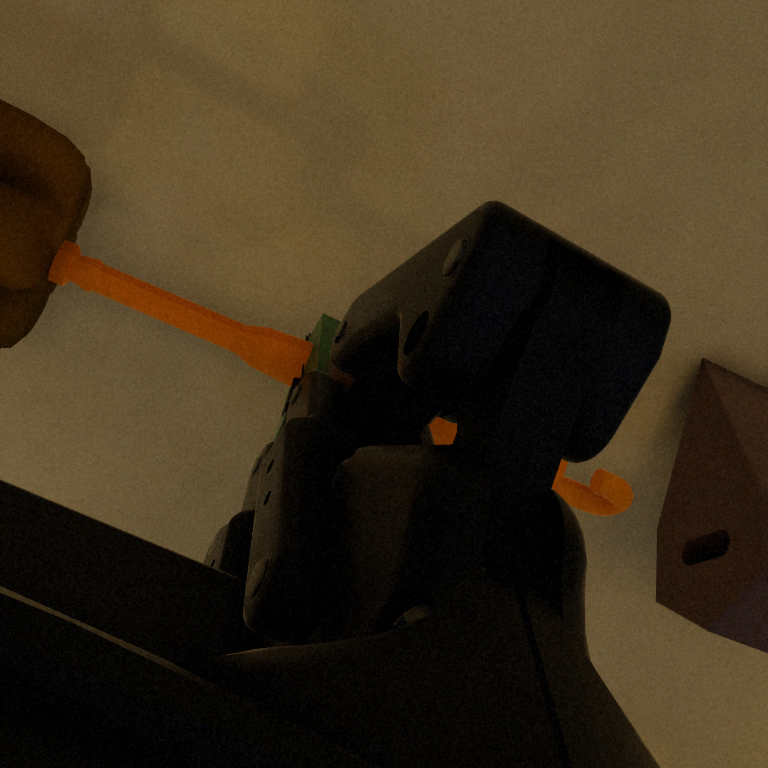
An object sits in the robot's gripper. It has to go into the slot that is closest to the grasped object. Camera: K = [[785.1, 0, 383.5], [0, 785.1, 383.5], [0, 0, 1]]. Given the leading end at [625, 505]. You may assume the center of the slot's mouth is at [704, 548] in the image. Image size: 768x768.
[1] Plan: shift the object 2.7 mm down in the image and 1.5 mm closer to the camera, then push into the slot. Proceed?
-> Yes. It's already straight, so go ahead.
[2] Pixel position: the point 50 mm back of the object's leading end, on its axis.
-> [466, 436]
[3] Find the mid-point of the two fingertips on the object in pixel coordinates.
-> [341, 362]
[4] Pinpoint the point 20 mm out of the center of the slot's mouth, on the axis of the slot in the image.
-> [646, 524]
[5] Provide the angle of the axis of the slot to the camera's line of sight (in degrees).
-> 51°
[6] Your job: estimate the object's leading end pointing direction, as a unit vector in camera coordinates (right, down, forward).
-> [0.88, 0.39, 0.27]
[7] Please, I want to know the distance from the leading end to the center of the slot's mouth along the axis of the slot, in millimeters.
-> 27.1 mm
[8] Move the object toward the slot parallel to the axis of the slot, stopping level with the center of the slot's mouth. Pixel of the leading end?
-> [704, 537]
